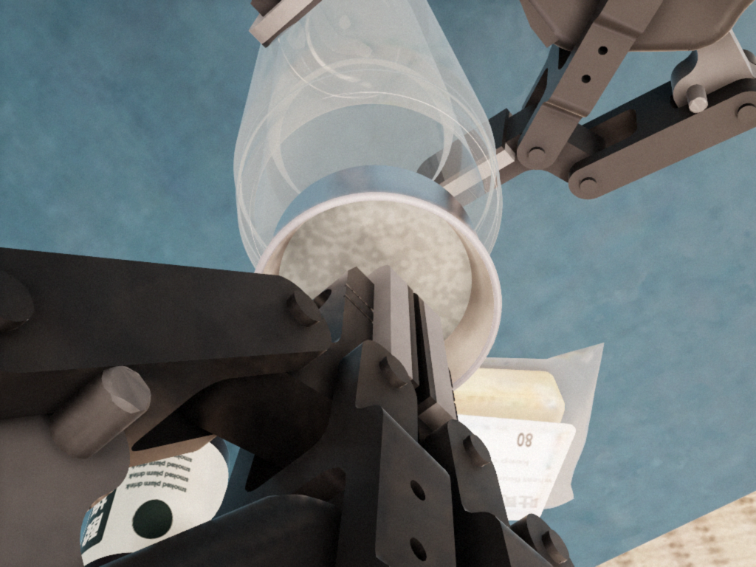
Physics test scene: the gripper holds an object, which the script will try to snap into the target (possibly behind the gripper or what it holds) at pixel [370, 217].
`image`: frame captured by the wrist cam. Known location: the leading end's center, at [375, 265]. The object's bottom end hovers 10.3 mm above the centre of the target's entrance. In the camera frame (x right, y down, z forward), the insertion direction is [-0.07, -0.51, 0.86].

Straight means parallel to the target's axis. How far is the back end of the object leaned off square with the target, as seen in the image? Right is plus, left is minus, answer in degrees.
-3°
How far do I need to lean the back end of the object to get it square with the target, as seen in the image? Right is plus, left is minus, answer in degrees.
3°
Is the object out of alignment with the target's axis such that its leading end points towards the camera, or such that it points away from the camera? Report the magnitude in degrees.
4 degrees away
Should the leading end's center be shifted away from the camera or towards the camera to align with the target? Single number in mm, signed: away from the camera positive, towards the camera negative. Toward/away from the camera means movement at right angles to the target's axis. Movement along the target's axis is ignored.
-7
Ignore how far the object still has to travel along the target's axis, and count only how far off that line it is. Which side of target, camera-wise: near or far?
Far.
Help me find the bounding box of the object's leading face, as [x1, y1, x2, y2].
[269, 164, 480, 355]
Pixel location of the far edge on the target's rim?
[383, 315]
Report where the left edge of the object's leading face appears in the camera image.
[270, 277]
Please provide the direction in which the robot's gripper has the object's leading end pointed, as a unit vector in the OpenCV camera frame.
[-0.01, -0.45, 0.89]
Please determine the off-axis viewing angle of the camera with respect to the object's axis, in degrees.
25
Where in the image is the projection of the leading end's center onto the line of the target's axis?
[373, 238]
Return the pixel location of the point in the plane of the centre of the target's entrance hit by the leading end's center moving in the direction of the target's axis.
[372, 244]
